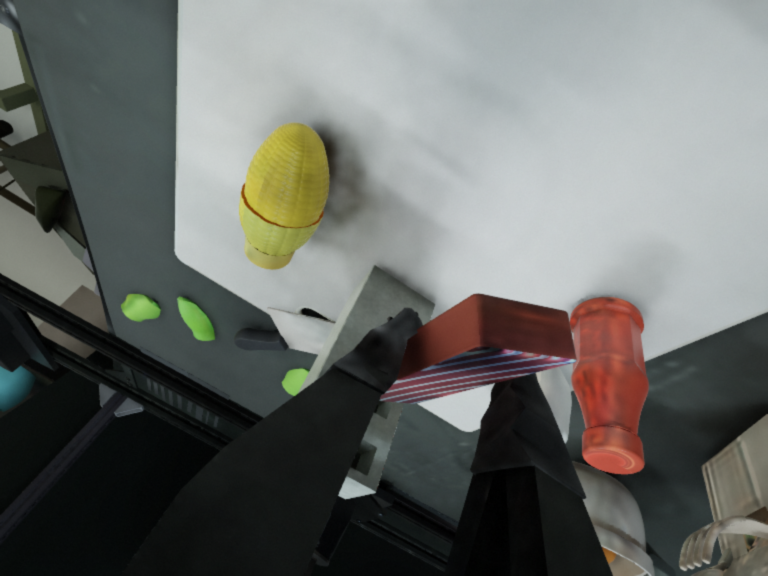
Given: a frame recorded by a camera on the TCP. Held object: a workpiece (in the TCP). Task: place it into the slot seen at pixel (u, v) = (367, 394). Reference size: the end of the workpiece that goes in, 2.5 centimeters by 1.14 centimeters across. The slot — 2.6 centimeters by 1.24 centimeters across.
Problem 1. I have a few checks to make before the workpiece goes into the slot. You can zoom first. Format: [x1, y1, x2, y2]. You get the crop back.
[170, 180, 550, 560]
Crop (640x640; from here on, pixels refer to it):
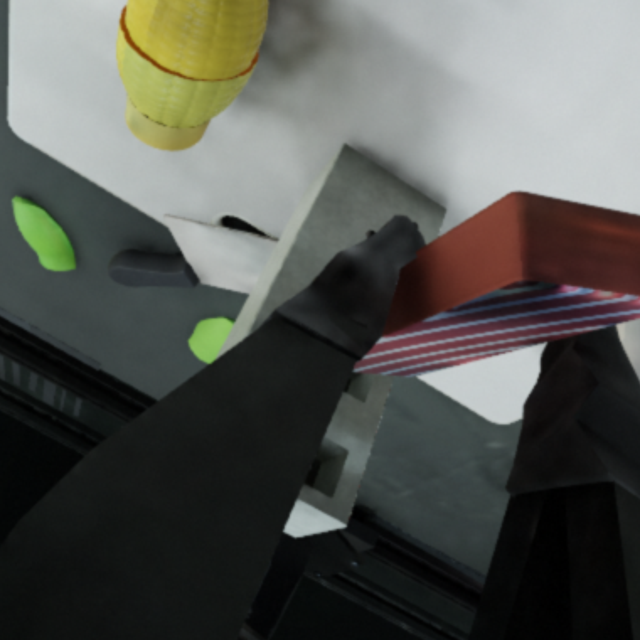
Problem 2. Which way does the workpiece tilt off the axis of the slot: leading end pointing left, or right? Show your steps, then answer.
Leading end at [363, 346]
50 mm back along its center line: [487, 296]
If it were straight, that would be at [504, 254]
The difference has a component of 20.7 px left
At about 5.23 px/mm, that's 20.7 / 5.23 = 4.0 mm
Its rear end leans asin(4.0 / 50) = 5° that way, so its leading end points right
=> right
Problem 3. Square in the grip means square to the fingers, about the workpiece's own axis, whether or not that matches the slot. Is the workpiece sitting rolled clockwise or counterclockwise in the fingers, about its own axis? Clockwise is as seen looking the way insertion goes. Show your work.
Across its leading end, its midline runs from [363, 373] to [364, 321]
Square in the fingers, that would run from [353, 370] to [373, 324]
So it's rolled about 24° counterclockwise
=> counterclockwise
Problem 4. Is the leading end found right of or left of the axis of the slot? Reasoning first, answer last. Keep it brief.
Leading end at [363, 346], slot at [332, 360]
Gap along the axis ≈ 36.0 mm
Pushed straight in, it lands at [300, 388]
Its miss has a component of 31.4 px left
Scale that way ≈ 3.43 px/mm
Offset = 31.4 / 3.43 = 9.2 mm
=> left
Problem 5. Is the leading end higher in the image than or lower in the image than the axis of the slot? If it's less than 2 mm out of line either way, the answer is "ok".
lower
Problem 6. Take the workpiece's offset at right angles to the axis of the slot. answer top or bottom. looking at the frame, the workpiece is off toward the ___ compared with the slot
bottom
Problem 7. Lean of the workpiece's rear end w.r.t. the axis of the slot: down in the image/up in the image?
down
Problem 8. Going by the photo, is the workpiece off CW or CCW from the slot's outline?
It's off 24° CCW.
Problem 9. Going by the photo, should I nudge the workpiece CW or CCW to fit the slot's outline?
Nudge it 24° CW.
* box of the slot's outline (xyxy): [284, 318, 378, 403]
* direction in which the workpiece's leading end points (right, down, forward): [-0.38, 0.38, 0.85]
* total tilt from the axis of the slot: 10 degrees
